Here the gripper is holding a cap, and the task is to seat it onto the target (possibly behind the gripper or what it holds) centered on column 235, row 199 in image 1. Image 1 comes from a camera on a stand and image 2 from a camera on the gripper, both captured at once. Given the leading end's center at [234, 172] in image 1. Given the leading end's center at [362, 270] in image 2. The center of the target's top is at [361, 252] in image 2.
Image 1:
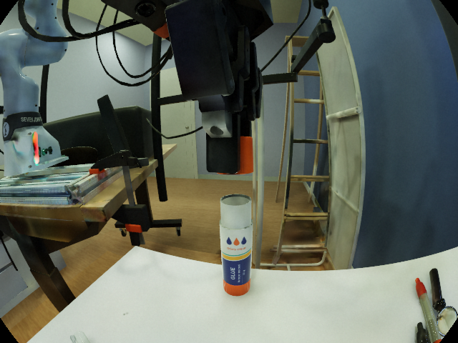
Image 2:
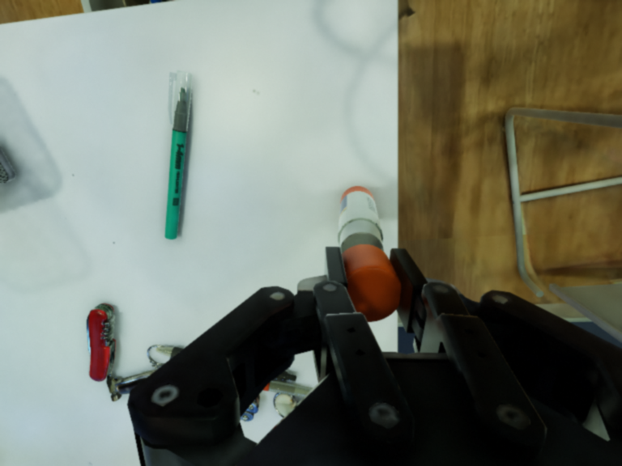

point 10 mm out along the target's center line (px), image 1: [235, 186]
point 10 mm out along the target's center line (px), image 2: [362, 260]
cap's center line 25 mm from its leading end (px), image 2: [370, 295]
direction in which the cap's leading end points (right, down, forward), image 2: [0.00, -0.33, 0.94]
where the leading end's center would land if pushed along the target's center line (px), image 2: [361, 251]
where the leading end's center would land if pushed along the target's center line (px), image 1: [235, 199]
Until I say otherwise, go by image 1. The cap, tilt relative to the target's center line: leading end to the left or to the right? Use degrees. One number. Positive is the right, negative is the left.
0.4
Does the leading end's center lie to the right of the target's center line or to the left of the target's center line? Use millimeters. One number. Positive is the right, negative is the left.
-0.3
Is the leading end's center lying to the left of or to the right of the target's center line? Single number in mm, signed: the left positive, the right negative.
0.3
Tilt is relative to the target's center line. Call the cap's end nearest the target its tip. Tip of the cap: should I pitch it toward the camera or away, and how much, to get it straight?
Away, 6.0°
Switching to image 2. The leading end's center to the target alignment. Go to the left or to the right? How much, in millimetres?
right, 0.2 mm
